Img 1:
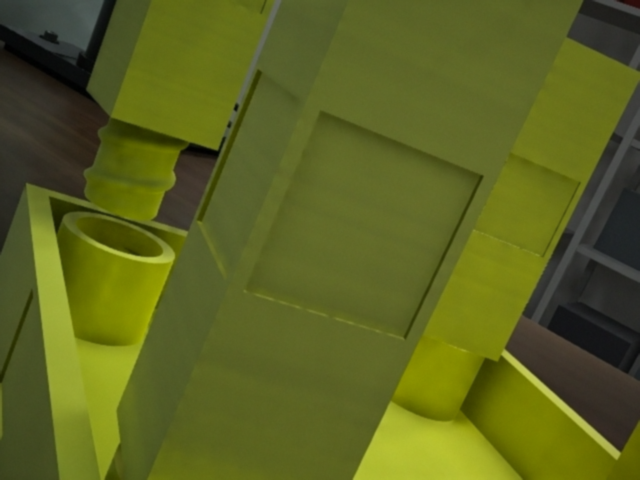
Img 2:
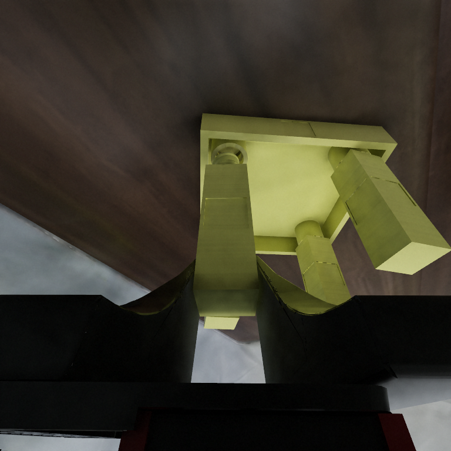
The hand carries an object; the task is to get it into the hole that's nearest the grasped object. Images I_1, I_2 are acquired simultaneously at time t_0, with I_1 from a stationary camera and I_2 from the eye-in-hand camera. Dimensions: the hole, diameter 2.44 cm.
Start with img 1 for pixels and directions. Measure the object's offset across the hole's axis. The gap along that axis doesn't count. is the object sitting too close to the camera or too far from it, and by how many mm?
too far from the camera, 1.9 mm

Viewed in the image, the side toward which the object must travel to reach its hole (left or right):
Right

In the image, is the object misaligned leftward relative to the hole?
Yes

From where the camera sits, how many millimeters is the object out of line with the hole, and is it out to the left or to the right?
3.0 mm, to the left
